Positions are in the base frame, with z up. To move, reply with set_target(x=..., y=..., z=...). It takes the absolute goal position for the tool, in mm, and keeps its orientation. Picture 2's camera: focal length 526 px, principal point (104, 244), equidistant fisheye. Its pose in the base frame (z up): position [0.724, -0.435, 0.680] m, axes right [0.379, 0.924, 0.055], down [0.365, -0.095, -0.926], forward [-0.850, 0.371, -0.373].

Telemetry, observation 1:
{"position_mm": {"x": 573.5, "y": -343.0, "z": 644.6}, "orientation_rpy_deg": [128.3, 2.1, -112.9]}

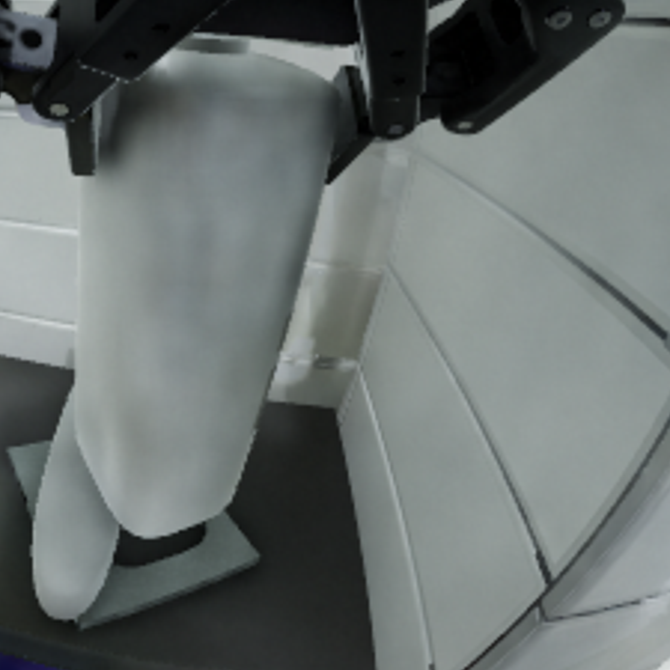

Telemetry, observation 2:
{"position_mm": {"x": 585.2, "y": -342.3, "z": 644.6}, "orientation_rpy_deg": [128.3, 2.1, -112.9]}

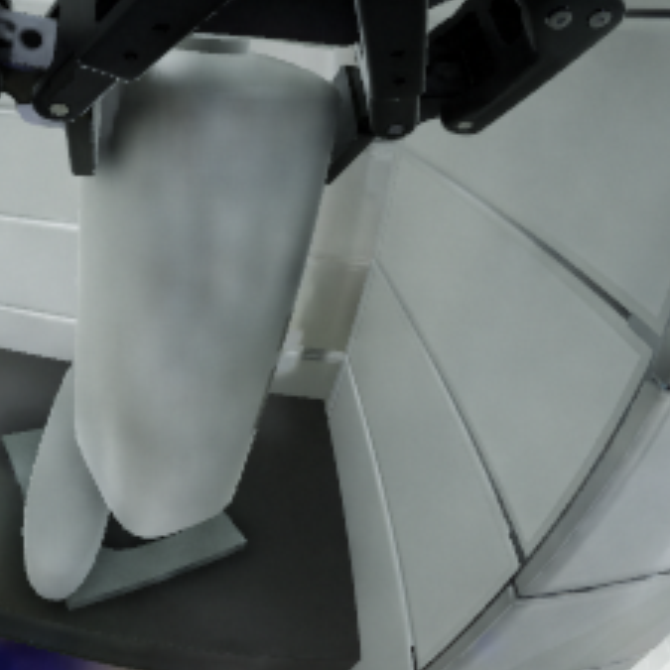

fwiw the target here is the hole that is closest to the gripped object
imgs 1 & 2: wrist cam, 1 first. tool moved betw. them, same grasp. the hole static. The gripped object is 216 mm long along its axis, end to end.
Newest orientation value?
[128.3, 2.1, -112.9]
